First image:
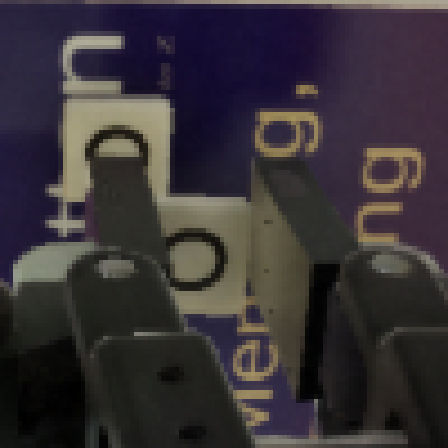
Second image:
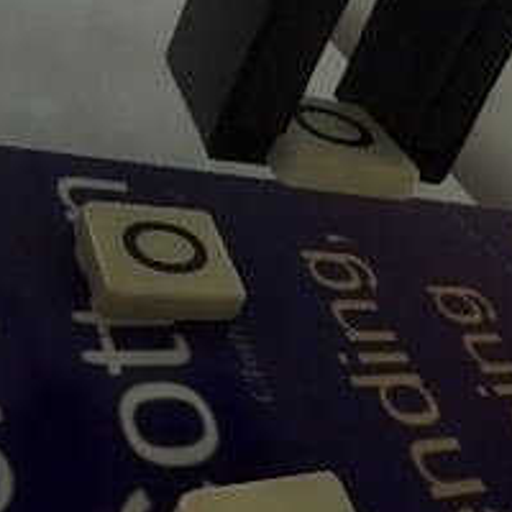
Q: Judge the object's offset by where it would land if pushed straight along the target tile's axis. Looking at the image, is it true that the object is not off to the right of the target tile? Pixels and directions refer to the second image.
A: No
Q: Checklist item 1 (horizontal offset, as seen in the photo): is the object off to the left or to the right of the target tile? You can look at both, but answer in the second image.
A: Right
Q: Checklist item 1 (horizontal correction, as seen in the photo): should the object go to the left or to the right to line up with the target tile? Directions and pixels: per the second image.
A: Left
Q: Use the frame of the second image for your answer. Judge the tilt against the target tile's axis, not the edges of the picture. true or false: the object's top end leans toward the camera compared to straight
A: false
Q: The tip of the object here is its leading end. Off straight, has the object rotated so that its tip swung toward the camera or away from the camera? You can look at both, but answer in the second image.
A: Toward the camera
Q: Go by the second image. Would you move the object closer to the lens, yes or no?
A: No
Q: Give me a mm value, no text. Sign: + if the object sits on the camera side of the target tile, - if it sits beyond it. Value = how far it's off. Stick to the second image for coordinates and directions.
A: 1.9
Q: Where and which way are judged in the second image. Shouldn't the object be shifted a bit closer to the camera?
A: No
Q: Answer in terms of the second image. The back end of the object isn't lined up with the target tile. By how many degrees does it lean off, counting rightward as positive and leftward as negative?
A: -3°
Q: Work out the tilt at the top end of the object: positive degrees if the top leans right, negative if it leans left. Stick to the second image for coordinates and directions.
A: -3°
